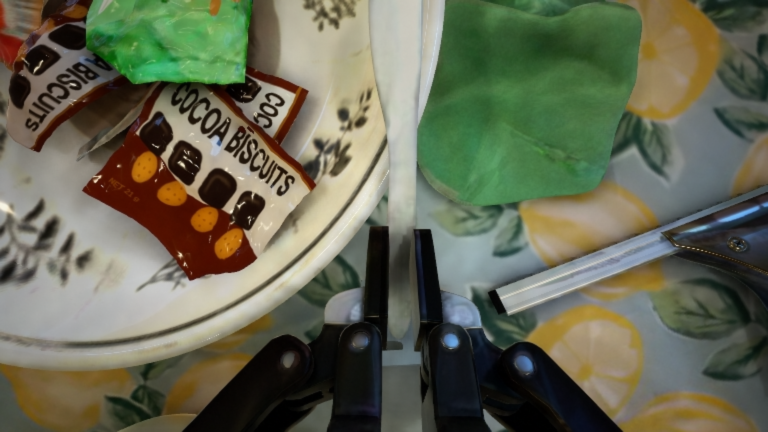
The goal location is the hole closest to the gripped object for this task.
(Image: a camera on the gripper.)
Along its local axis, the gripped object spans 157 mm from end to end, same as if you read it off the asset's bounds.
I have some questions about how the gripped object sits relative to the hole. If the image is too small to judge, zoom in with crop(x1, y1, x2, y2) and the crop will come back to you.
crop(320, 260, 440, 380)
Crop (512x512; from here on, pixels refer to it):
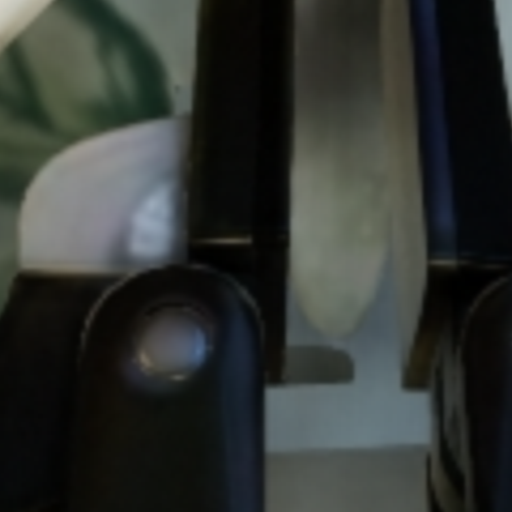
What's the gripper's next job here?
Tilt the gripped object's rear end 5° to the left and 9° toward the viewer, pivoting on its leading end. Move the gripped object 6.3 mm to the left and 2.5 mm toward the viewer. Then slide it straight in.
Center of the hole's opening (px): (279, 365)
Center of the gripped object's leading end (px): (338, 336)
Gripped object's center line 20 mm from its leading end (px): (338, 174)
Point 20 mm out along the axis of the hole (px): (261, 228)
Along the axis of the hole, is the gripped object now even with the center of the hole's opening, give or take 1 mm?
Yes
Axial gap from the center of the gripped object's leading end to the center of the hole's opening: 0.3 mm
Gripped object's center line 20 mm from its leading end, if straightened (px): (325, 198)
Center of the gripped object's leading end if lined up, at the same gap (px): (279, 364)
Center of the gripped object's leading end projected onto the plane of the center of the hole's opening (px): (338, 338)
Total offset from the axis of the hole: 6.8 mm
